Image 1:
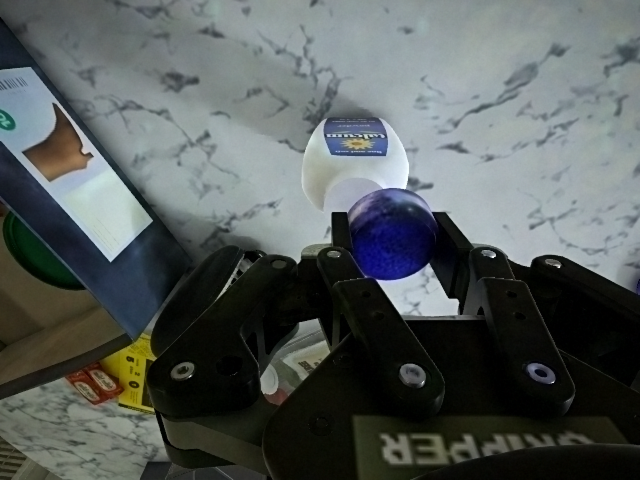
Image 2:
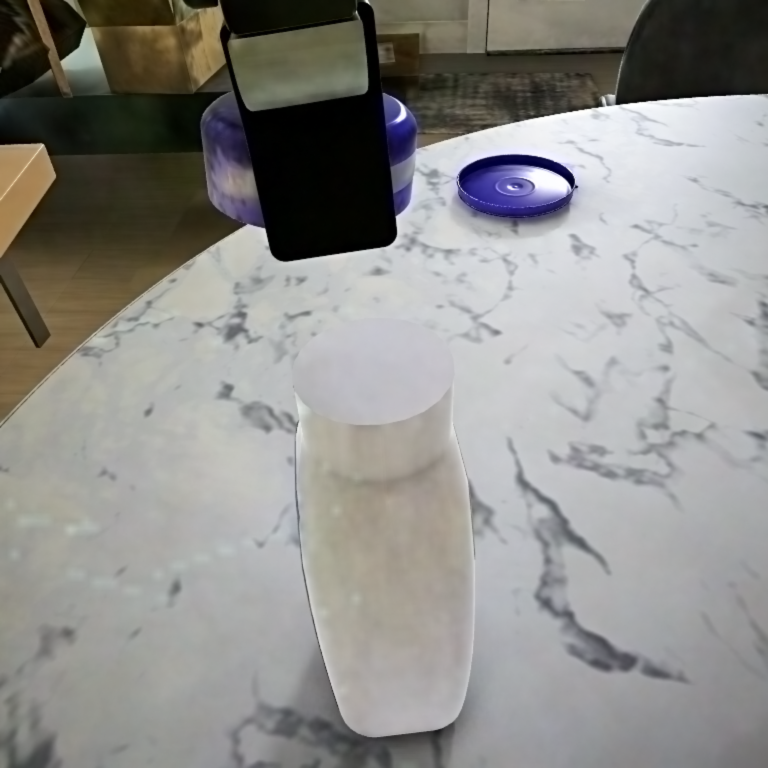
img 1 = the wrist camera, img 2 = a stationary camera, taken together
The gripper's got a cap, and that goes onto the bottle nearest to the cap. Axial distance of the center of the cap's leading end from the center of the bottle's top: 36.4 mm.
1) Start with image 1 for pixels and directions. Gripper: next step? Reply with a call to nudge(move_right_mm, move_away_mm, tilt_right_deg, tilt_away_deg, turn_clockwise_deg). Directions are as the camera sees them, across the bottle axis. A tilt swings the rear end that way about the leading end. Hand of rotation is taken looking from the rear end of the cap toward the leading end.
nudge(-14.0, 6.1, -3, -7, 0)
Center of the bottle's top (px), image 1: [356, 208]
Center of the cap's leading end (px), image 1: [387, 226]
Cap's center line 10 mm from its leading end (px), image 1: [390, 239]
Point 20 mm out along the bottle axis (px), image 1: [357, 225]
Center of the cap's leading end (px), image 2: [311, 191]
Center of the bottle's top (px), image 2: [372, 366]
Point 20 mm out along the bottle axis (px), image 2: [365, 291]
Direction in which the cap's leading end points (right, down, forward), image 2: [-0.05, 0.79, 0.62]
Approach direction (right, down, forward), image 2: [0.05, 0.73, 0.68]
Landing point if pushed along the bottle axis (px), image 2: [331, 335]
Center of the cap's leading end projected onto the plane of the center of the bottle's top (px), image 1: [380, 195]
